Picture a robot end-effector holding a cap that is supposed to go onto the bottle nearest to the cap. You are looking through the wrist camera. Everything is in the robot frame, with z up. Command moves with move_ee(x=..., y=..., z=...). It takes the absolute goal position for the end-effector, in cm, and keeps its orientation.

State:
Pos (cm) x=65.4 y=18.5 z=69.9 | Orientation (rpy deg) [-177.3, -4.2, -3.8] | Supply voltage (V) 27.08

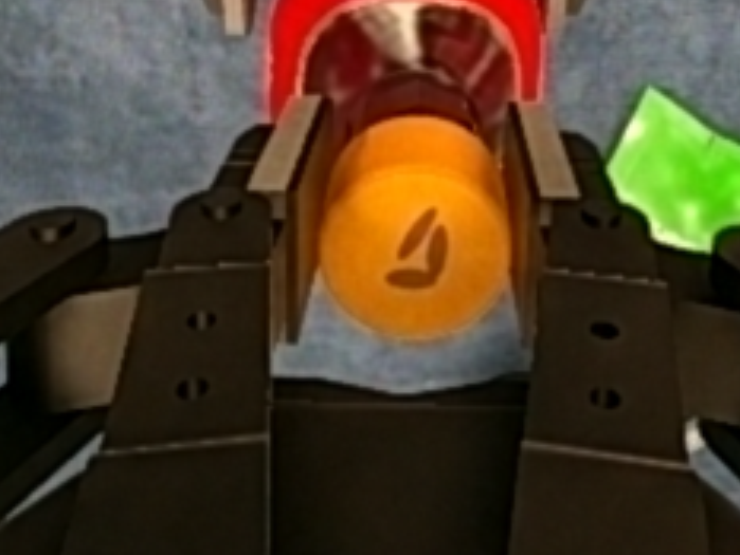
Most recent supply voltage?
27.08 V

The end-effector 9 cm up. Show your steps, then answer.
Now at x=65.4 y=18.5 z=69.9
Move by x=0.0 y=0.0 z=9.0
x: 65.4 + 0.0 = 65.4
y: 18.5 + 0.0 = 18.5
z: 69.9 + 9.0 = 78.9
Answer: move_ee(x=65.4, y=18.5, z=78.9)
